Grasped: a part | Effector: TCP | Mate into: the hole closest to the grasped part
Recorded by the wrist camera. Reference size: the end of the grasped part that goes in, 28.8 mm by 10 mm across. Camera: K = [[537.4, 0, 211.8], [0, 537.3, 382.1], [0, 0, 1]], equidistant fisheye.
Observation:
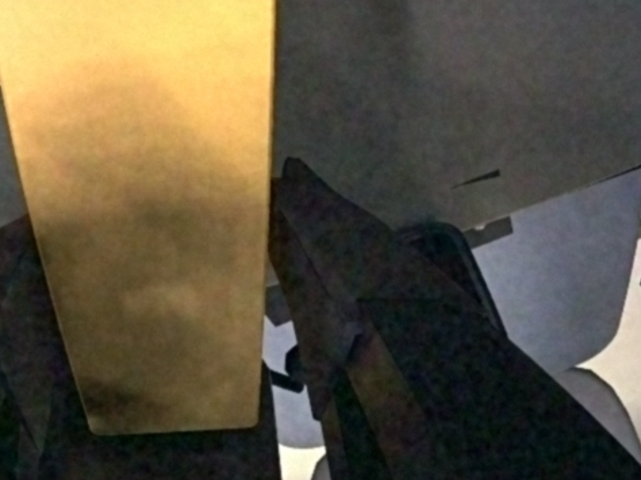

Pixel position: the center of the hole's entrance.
[144, 420]

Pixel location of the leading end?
[173, 410]

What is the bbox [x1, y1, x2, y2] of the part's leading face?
[92, 385, 257, 437]

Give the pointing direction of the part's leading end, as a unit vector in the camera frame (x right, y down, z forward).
[0.02, 0.68, 0.73]

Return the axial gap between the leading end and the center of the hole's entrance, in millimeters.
5

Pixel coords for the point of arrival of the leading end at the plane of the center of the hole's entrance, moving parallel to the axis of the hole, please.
[169, 424]

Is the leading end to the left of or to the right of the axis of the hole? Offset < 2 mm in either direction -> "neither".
right

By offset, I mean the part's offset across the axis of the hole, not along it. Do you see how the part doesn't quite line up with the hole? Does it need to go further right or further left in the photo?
It needs to go further left.

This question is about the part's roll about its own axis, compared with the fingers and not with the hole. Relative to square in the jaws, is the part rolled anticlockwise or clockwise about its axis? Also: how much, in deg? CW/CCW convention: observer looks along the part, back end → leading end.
1 degree clockwise

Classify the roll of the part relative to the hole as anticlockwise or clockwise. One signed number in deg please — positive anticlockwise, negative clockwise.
0

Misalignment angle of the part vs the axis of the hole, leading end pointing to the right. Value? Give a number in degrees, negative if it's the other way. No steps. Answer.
15

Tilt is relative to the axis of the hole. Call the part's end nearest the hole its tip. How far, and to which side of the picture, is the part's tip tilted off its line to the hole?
15° to the right

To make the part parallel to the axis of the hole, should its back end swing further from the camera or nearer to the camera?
nearer

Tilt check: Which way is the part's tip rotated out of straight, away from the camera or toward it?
The tip is rotated 6° toward the camera.

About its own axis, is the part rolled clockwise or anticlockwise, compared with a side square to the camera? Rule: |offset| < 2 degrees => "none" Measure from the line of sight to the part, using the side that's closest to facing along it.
clockwise
